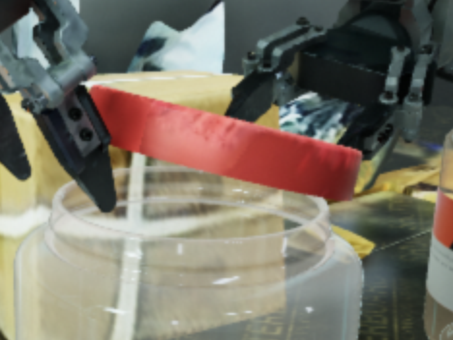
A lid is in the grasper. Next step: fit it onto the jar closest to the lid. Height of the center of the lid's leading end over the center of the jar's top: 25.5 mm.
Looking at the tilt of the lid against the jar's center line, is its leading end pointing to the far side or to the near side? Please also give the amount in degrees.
11° to the near side
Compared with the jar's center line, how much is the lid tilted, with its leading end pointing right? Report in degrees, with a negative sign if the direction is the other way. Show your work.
Leading end at [215, 165]
20 mm back along its center line: [226, 123]
If it were straight, that would be at [217, 122]
The difference has a component of 8.9 px right
At about 2.19 px/mm, that's 8.9 / 2.19 = 4.1 mm
Its tail end leans asin(4.1 / 20) = 12° that way, so its leading end points left
=> -12
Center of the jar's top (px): [191, 198]
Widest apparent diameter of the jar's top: 276 px
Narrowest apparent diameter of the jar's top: 76 px
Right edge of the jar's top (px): [328, 203]
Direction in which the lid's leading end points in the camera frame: [-0.24, 0.96, 0.12]
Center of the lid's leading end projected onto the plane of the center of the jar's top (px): [213, 218]
